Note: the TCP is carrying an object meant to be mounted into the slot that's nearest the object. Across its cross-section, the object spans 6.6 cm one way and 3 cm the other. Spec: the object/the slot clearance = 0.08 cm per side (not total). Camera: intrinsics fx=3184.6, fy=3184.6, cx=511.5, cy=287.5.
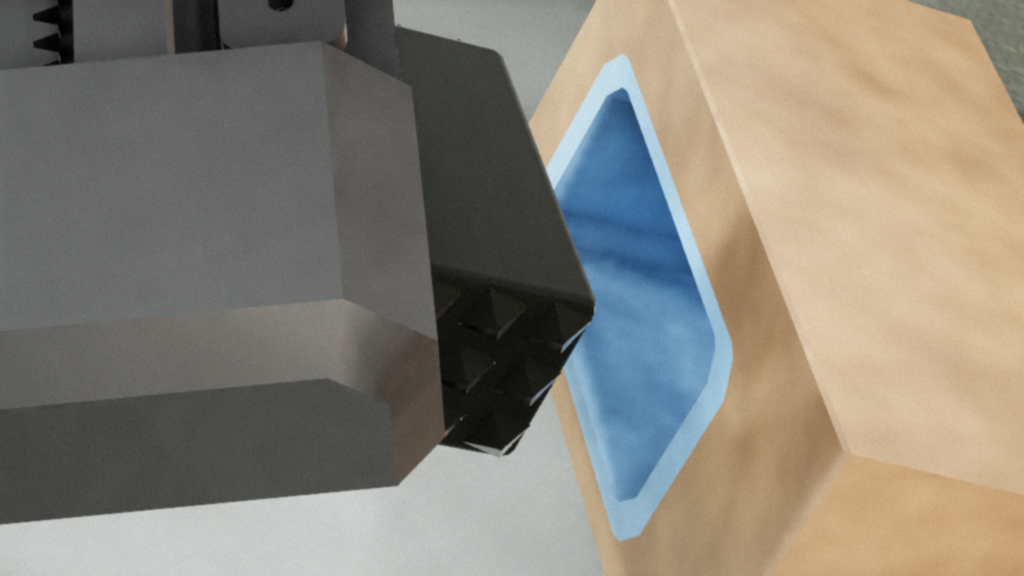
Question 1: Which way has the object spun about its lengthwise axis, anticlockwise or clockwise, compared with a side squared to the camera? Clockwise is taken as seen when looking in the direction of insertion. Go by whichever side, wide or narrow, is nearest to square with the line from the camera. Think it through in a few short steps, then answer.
Across its leading end, its midline runs from (466, 323) to (552, 171)
Square to the camera, that would run from (487, 348) to (530, 149)
So it's rolled about 35° clockwise
=> Clockwise

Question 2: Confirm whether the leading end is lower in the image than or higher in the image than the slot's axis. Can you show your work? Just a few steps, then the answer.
Leading end at (508, 249), slot at (620, 288)
Gap along the axis ≈ 18.5 mm
Pushed straight in, it lands at (620, 277)
Its miss has a component of 9.8 px toward the top of the picture
Scale that way ≈ 6.79 px/mm
Offset = 9.8 / 6.79 = 1.4 mm
=> Higher

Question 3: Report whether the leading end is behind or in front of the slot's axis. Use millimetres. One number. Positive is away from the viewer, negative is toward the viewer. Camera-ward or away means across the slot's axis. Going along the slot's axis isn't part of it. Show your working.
Leading end at (508, 249), slot at (620, 288)
Gap along the axis ≈ 18.5 mm
Pushed straight in, it lands at (620, 277)
Its miss has a component of 3.3 px away from the viewer
Scale that way ≈ 2.93 px/mm
Offset = 3.3 / 2.93 = 1.1 mm
=> 1.1

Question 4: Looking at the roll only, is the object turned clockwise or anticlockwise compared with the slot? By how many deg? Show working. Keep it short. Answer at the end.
Across its leading end, its midline runs from (466, 323) to (552, 171)
Matched to the slot, that would run from (466, 324) to (551, 171)
So it's rolled about 0°
=> 0°

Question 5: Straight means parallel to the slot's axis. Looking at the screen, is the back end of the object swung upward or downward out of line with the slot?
downward

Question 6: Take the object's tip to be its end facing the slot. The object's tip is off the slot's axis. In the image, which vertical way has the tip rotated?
Up

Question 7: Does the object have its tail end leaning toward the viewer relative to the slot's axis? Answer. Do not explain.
Yes

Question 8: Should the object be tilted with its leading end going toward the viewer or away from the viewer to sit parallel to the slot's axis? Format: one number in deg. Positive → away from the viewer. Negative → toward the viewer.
-3
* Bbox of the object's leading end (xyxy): [423, 45, 605, 466]
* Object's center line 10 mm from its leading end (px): (447, 235)
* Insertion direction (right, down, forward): [0.89, 0.22, 0.40]
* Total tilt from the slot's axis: 3°
